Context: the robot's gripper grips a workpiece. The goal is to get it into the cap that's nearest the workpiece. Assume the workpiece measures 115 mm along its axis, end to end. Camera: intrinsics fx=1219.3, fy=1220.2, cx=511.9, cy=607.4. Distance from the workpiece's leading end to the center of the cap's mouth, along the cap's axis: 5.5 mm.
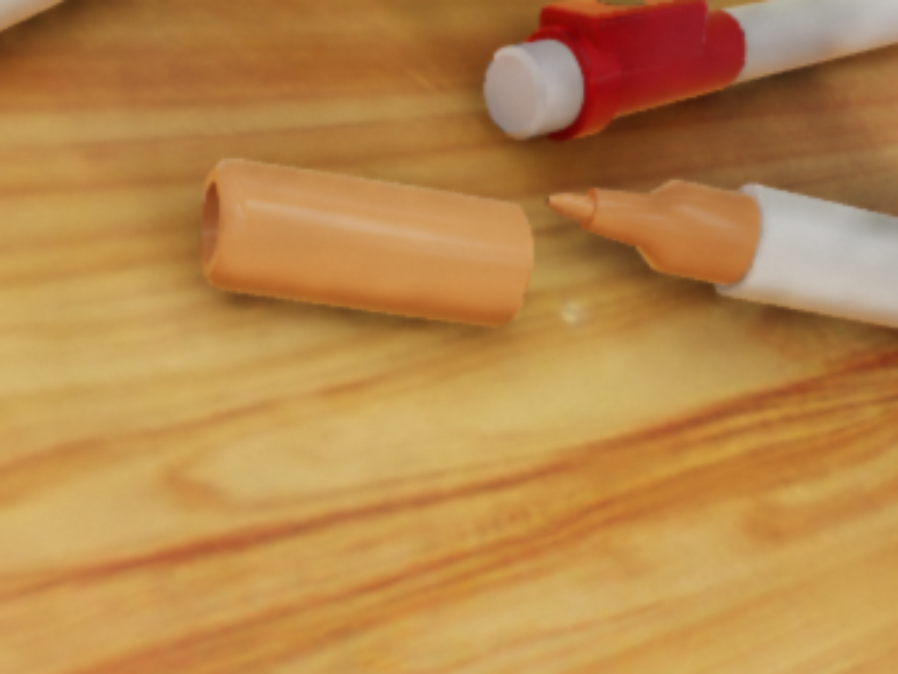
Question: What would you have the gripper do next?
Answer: Tilt the workpiece's tail end 3 degrees to the far side, pivoting on its leading end. Move the workpiece 7.3 mm toward the bottom of the picture and 4.4 mm to the near side. Then guide it straight in.

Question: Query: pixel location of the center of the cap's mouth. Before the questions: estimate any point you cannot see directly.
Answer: [508, 266]

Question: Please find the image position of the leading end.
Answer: [547, 200]

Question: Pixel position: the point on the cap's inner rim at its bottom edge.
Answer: [500, 319]

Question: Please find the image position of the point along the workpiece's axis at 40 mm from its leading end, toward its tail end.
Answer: [844, 263]

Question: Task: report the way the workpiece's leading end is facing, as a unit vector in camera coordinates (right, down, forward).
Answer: [-0.92, -0.06, -0.40]

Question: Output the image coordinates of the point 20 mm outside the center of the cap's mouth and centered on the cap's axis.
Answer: [668, 290]

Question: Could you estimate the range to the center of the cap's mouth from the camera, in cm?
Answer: 13.3 cm

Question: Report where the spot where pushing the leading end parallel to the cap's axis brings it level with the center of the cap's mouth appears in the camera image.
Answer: [501, 192]

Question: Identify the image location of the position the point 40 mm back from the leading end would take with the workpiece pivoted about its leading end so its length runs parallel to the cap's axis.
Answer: [835, 251]
